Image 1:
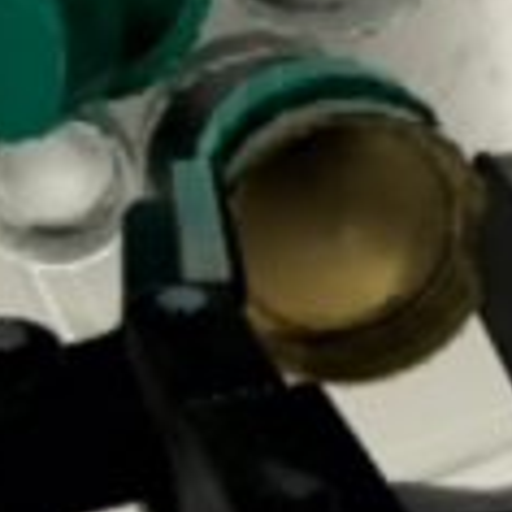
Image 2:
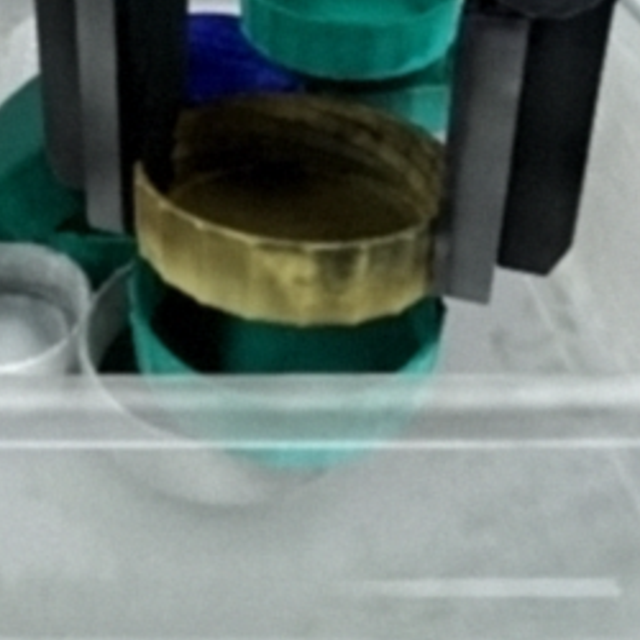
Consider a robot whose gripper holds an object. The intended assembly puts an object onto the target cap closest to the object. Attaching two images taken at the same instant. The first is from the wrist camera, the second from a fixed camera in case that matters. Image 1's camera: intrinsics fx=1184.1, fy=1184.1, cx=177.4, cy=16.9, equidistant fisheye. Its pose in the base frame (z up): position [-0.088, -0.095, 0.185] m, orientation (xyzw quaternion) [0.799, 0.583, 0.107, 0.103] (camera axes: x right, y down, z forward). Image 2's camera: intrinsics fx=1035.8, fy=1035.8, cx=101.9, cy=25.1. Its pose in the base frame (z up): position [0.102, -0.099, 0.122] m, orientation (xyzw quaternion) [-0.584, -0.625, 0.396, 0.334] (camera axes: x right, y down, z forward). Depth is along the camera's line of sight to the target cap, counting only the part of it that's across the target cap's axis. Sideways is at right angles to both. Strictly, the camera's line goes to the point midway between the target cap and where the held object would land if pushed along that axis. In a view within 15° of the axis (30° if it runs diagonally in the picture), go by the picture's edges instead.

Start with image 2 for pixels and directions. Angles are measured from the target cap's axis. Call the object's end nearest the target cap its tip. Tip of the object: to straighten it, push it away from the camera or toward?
Away

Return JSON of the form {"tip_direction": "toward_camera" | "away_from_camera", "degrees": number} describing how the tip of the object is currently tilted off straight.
{"tip_direction": "toward_camera", "degrees": 7}

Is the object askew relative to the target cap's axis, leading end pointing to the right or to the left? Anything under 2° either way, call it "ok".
ok
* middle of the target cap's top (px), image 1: (330, 203)
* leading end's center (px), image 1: (340, 228)
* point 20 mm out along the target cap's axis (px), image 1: (355, 267)
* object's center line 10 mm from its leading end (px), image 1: (352, 253)
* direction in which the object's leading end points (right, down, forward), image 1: [-0.04, -0.17, 0.99]
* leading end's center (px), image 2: (288, 235)
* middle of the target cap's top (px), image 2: (286, 284)
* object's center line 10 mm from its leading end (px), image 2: (293, 166)
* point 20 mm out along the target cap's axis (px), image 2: (292, 159)
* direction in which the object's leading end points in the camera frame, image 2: [0.01, 0.94, 0.35]
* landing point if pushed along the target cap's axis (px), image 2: (285, 285)
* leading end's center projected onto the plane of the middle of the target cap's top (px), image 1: (330, 203)
